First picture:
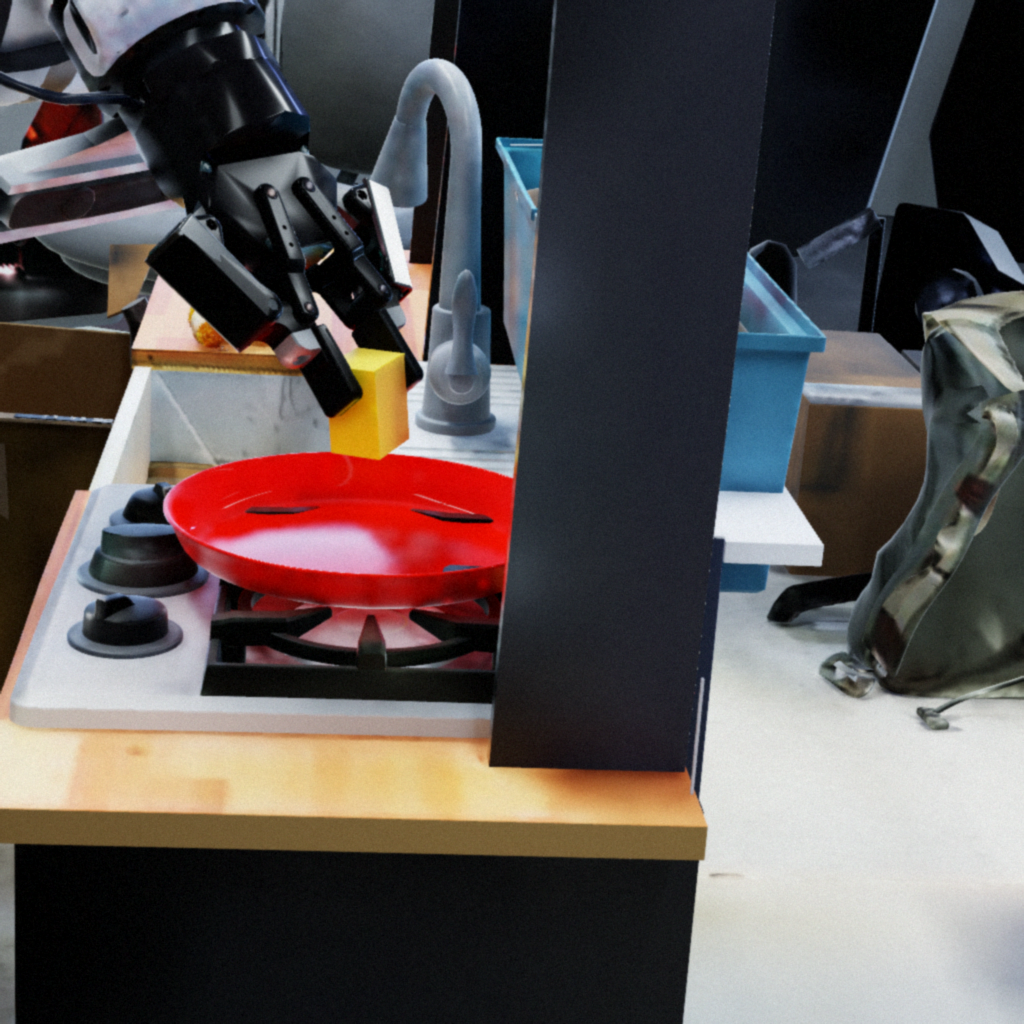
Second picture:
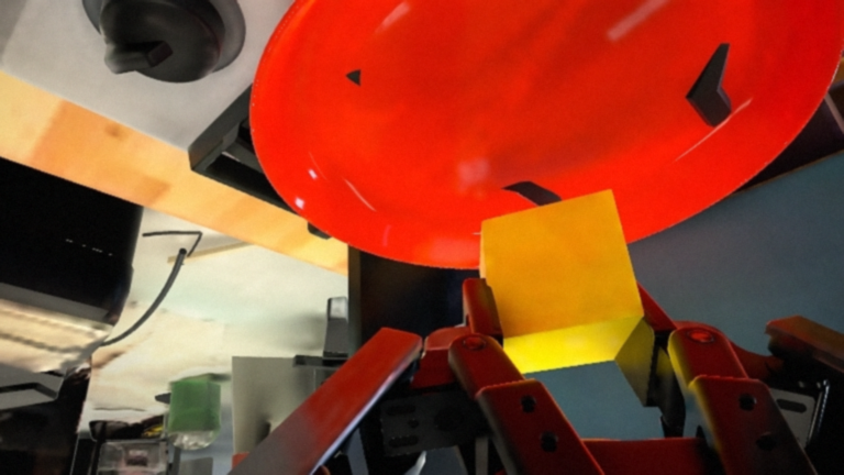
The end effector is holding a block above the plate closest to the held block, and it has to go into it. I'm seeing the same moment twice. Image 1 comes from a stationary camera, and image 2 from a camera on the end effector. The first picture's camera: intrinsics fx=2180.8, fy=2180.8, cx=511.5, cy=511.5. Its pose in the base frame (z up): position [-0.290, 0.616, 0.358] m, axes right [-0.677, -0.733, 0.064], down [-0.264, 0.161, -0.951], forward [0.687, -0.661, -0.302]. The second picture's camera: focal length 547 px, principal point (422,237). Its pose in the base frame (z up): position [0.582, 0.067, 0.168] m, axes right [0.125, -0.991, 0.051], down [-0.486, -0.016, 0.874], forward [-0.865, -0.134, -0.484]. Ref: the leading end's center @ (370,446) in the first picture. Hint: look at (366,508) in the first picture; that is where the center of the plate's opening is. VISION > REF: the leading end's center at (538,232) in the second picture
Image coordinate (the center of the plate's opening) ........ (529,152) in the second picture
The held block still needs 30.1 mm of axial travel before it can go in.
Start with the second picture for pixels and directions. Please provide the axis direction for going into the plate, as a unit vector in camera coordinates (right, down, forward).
[-0.05, -0.87, 0.48]

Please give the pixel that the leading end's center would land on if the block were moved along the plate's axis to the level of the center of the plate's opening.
(525,156)

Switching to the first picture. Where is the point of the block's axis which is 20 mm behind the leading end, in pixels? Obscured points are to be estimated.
(368,402)

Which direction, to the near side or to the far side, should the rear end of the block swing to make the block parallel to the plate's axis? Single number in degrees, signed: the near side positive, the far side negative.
+2

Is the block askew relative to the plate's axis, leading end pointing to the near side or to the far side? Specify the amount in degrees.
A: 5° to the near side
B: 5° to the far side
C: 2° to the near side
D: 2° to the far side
C

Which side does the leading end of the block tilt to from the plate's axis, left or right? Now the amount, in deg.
6° right

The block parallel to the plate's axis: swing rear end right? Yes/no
Yes

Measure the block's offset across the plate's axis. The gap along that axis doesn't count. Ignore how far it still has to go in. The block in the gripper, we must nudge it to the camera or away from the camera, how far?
Away from the camera, 2 mm.

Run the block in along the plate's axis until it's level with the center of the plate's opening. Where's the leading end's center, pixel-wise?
(367,509)

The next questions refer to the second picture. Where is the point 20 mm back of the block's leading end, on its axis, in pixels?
(547,287)
